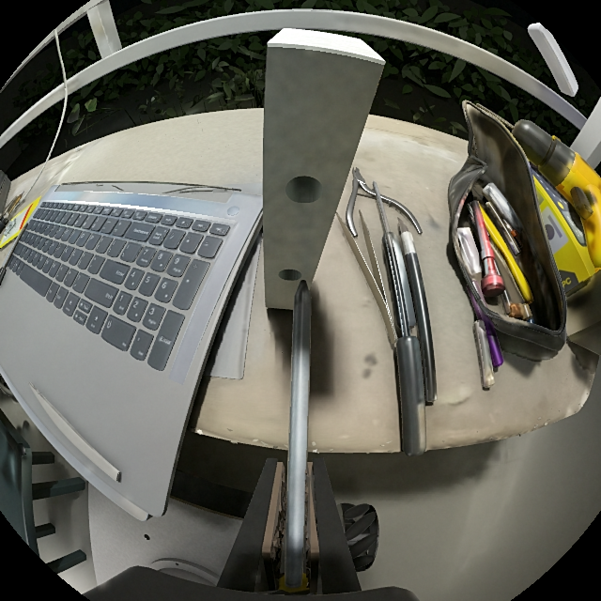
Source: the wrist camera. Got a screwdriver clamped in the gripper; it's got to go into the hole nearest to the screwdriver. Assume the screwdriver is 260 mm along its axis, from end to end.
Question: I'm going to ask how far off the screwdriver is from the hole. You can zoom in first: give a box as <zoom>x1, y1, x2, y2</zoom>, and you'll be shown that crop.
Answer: <zoom>230, 250, 330, 350</zoom>
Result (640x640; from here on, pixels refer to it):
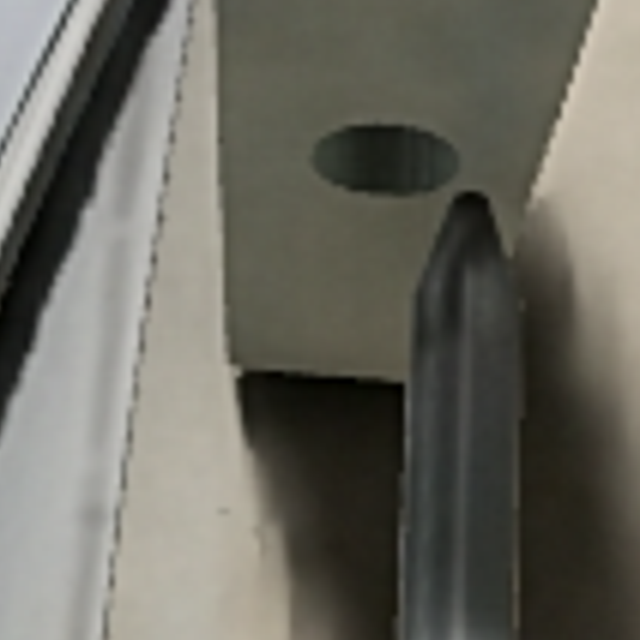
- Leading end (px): (469, 189)
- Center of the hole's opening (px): (385, 161)
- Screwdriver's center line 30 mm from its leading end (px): (457, 591)
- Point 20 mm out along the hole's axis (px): (368, 423)
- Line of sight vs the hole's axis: 61 degrees
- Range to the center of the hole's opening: 11.7 cm
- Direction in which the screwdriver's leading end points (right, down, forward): [0.03, -0.92, 0.39]
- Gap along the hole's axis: 0.8 mm
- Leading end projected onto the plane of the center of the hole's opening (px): (470, 180)
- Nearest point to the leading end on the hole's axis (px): (384, 171)
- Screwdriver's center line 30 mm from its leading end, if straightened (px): (452, 591)
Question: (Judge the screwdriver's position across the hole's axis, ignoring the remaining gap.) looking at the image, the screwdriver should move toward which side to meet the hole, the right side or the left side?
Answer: the left side
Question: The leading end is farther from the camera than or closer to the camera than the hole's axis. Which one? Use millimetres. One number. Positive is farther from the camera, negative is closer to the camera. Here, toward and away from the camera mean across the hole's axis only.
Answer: 2.2
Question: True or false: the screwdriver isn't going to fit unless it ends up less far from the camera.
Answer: True
